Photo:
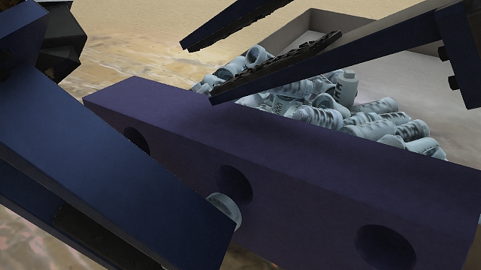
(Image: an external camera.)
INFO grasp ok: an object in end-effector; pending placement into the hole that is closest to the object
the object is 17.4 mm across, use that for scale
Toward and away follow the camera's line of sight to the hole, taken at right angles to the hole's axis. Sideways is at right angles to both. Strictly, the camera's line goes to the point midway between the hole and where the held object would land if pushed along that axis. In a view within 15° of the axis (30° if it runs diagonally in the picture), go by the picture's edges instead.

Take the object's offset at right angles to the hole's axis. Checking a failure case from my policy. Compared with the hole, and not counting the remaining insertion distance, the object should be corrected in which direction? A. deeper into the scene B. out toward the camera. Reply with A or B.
B
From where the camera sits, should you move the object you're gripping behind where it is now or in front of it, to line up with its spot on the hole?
In front
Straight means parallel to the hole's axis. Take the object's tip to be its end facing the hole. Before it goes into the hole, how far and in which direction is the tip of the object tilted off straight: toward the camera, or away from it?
5° away from the camera
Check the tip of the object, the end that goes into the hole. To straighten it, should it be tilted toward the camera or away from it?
Toward the camera
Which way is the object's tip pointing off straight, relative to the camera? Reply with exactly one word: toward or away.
away
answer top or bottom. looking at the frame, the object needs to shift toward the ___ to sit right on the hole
top
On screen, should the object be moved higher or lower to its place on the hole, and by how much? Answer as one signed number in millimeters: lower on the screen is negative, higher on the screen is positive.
+5.1 mm
